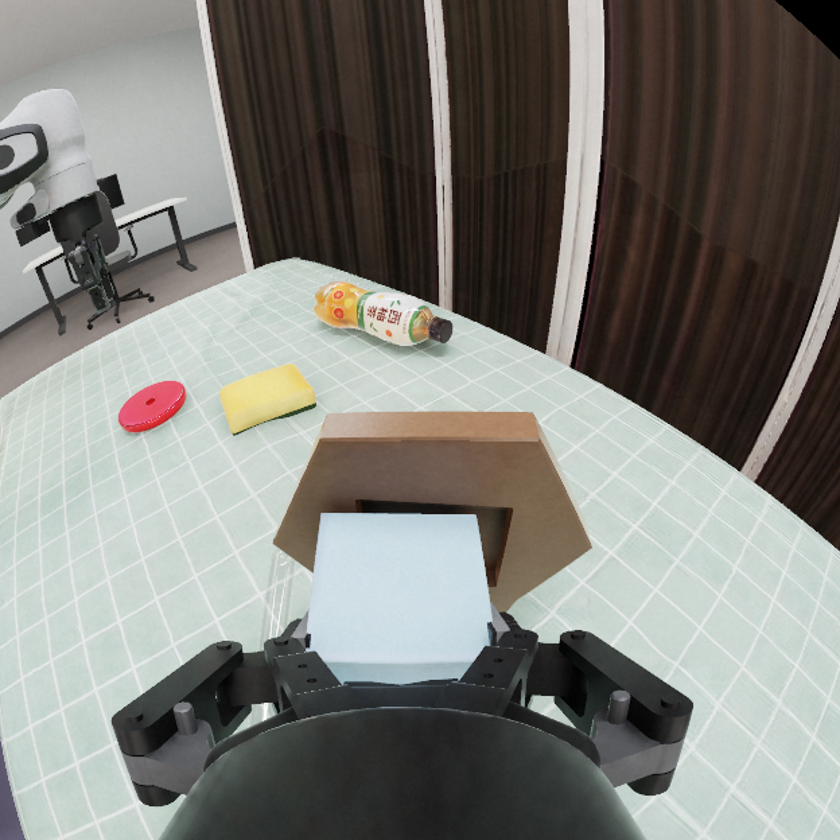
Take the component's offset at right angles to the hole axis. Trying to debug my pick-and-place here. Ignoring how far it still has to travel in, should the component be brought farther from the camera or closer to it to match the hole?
Closer
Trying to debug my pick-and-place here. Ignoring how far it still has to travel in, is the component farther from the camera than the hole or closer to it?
Farther
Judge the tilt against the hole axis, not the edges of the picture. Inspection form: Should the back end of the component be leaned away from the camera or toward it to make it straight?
The back end should be leaned 3° away from the camera.
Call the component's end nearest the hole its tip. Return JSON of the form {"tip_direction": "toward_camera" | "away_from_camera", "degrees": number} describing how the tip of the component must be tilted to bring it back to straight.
{"tip_direction": "toward_camera", "degrees": 3}
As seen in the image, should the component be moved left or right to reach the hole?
Right
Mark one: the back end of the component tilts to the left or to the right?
right
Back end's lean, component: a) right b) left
a
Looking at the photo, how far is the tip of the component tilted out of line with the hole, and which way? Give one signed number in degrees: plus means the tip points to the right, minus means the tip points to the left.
-5°
